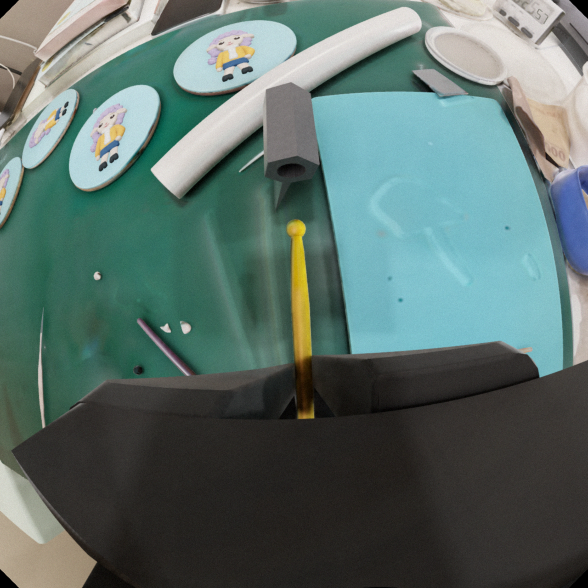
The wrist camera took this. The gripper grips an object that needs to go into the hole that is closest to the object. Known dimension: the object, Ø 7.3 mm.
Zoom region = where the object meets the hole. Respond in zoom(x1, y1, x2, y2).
zoom(200, 110, 400, 310)
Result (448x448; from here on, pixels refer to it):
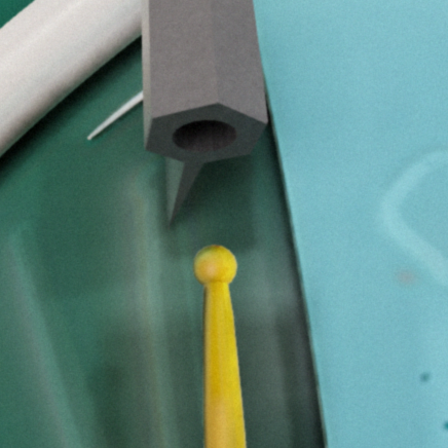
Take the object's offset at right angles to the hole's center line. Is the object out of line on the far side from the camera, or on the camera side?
On the far side from the camera, 1.6 mm.
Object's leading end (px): [213, 245]
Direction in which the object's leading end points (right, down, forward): [-0.06, -1.00, 0.03]
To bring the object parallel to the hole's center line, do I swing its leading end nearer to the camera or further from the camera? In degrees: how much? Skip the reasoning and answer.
2.6° further
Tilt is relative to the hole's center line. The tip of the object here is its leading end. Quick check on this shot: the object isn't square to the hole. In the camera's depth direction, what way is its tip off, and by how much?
Toward the camera, 2.6°
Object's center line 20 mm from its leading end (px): [220, 367]
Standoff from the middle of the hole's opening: 19.6 mm
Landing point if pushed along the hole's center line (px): [206, 141]
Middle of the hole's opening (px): [204, 136]
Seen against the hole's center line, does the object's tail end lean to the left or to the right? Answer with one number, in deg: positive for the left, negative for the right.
0.4
